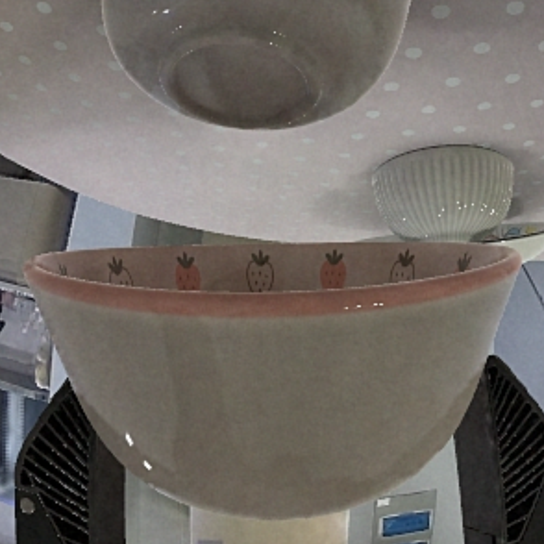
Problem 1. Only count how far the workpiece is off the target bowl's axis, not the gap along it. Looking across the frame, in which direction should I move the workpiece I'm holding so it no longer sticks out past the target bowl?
To the left.
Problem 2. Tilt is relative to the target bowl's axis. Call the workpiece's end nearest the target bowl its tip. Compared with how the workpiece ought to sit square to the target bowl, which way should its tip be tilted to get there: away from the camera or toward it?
Away from the camera
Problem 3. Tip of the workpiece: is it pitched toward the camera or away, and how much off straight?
Toward, 15.2°
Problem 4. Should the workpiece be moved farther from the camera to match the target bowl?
No
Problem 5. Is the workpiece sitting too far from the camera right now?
Yes
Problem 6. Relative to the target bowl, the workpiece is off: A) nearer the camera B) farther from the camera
B
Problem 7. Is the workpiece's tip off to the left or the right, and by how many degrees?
The left, 6.4°
